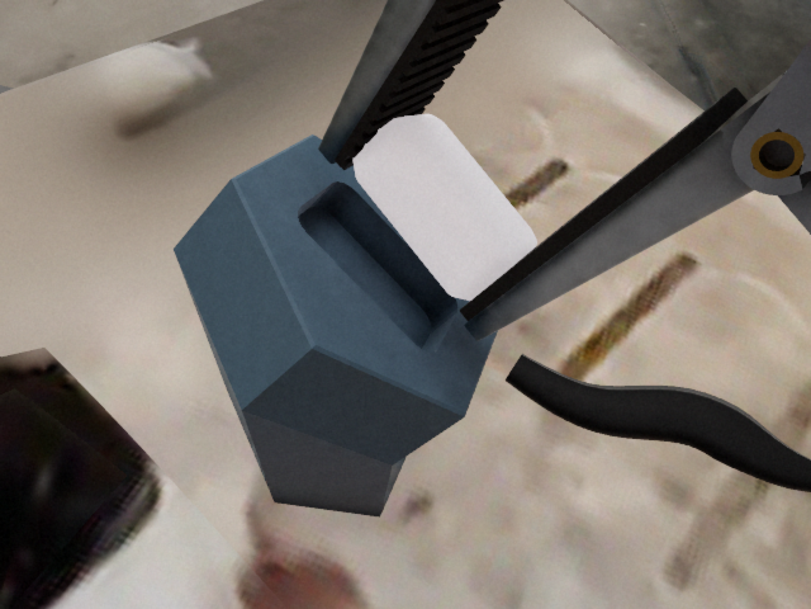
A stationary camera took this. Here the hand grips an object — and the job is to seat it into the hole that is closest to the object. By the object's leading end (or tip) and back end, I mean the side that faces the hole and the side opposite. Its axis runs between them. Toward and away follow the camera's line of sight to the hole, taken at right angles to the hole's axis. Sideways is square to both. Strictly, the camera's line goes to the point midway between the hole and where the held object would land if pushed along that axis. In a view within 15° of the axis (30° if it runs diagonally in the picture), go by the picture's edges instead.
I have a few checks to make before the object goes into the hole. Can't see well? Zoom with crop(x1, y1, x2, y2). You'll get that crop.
crop(250, 100, 530, 380)
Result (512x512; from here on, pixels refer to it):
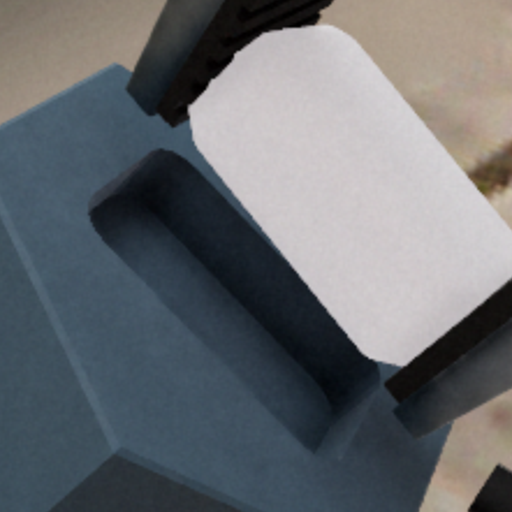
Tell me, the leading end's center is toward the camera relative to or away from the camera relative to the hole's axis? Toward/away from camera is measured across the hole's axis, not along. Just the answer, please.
Away
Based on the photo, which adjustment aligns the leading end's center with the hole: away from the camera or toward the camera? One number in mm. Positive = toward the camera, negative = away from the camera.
2.8
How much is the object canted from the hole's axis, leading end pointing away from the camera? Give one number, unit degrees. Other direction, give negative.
0
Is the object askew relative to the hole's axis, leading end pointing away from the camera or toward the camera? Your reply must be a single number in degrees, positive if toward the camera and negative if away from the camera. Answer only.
0
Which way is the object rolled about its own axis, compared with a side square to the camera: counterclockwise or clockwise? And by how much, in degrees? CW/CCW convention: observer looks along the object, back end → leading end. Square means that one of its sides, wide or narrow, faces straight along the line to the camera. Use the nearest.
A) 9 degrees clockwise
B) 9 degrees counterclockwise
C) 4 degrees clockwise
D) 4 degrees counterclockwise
A
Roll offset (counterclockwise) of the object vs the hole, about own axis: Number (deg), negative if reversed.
-12
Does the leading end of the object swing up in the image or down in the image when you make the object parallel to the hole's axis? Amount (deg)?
Up, 1 degree
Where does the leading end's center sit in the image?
[314, 233]
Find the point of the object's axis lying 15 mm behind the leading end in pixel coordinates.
[400, 153]
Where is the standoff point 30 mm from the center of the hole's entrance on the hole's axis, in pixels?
[417, 142]
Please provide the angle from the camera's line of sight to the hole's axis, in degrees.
60 degrees
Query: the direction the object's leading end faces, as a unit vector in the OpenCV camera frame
[-0.65, 0.56, 0.52]
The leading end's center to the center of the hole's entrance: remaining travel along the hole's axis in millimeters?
11.6 mm
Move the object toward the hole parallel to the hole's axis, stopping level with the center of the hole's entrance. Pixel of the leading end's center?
[253, 289]
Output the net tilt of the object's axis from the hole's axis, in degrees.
1 degree
